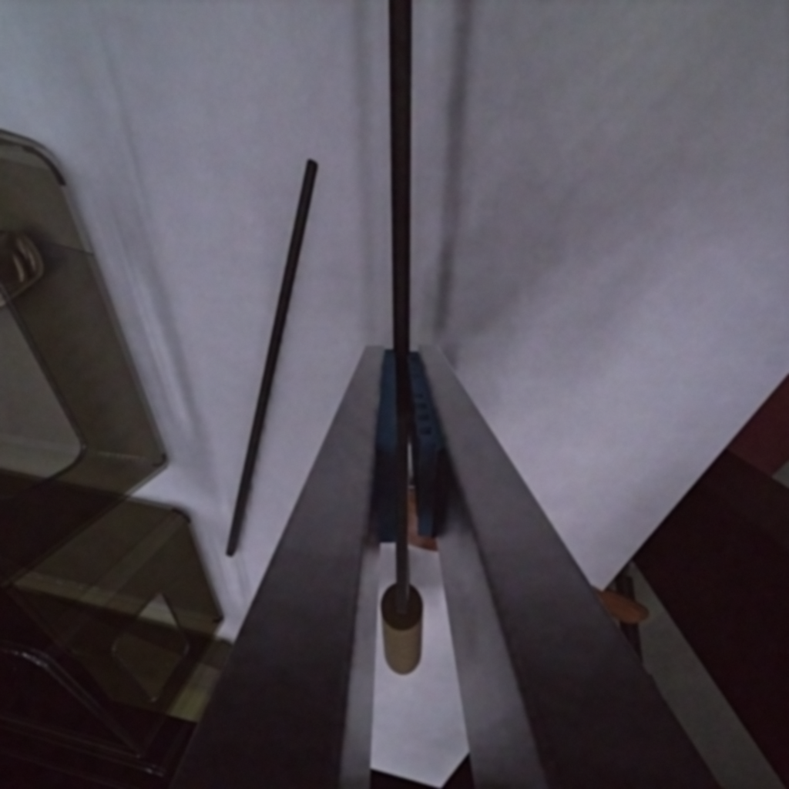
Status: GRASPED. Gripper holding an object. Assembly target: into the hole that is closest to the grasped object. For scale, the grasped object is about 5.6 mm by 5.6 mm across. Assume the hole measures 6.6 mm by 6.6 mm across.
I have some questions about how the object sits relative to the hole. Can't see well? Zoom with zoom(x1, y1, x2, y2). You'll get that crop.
zoom(340, 550, 440, 650)
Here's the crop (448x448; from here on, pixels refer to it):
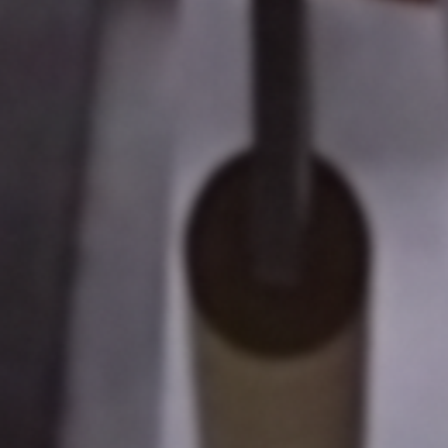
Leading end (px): [279, 254]
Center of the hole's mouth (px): [277, 242]
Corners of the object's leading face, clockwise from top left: [258, 223], [305, 231], [300, 287], [251, 279]
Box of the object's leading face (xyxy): [251, 223, 305, 287]
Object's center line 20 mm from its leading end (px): [279, 154]
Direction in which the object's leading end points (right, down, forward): [0.01, 0.90, 0.44]
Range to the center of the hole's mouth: 17.7 cm
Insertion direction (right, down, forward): [0.02, 0.90, 0.43]
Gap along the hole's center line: 1.7 mm
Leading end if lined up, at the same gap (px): [276, 234]
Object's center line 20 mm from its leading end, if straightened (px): [277, 151]
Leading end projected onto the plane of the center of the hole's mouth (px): [279, 263]
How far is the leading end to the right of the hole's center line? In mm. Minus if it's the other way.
+0.2
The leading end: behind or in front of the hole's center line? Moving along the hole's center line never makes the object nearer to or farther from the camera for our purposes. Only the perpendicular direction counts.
In front
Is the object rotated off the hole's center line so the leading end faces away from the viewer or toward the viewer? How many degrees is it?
1° away
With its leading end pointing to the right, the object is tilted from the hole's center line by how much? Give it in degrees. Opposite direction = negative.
-1
